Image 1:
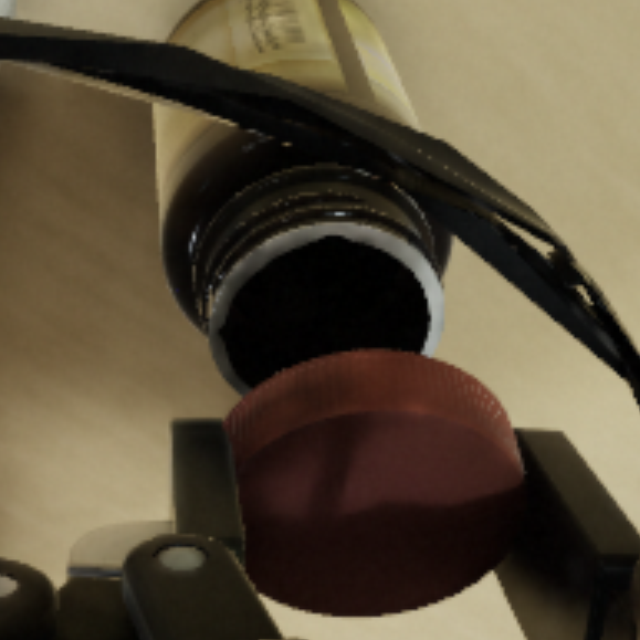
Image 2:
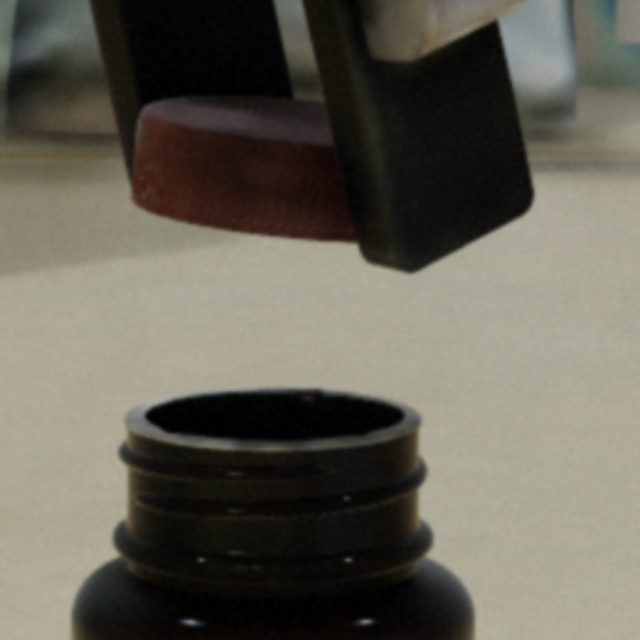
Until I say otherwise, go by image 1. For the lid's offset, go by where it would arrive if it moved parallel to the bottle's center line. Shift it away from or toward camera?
Toward

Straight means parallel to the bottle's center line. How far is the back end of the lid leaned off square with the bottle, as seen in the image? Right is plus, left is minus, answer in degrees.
-3°

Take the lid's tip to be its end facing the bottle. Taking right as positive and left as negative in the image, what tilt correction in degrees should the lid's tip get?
-3°

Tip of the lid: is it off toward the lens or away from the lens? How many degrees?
Toward the lens, 4°

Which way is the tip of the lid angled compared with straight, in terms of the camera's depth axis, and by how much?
Toward the camera, 4°
